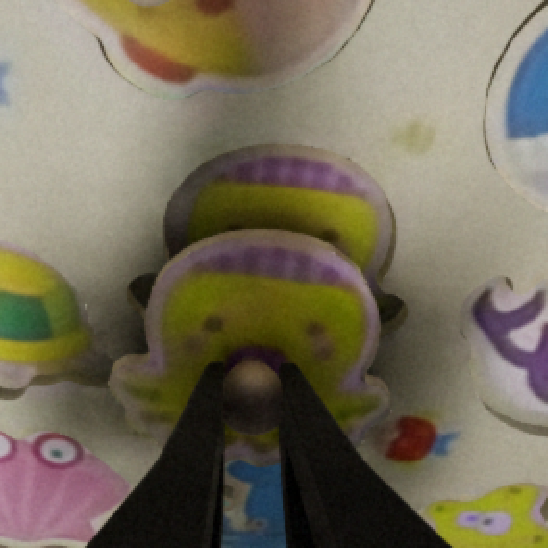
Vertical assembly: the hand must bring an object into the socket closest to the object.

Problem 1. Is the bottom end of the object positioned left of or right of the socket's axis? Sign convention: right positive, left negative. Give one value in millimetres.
-5.8
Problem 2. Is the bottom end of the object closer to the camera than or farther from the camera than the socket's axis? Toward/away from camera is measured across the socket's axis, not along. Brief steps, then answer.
Leading end at (254, 359), socket at (272, 280)
Gap along the axis ≈ 7.9 mm
Pushed straight in, it lands at (252, 334)
Its miss has a component of 50.9 px farther from the camera
Scale that way ≈ 3.71 px/mm
Offset = 50.9 / 3.71 = 13.7 mm
So: farther
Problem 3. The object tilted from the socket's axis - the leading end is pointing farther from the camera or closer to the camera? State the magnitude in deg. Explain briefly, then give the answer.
If it were straight, the object would be seen about 43° from end-on
It's seen about 39° from end-on
Its tail end leans 43 - 39 = 4° closer to the camera, so its leading end points farther from the camera
So: farther, 4°
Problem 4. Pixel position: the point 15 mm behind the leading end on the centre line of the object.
(257, 413)
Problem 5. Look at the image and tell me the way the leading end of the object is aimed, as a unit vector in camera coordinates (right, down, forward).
[0.02, -0.33, 0.94]
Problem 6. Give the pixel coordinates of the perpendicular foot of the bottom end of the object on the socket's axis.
(276, 303)
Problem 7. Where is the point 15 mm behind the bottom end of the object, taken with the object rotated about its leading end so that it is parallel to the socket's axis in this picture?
(259, 417)
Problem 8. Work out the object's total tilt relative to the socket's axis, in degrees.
4°
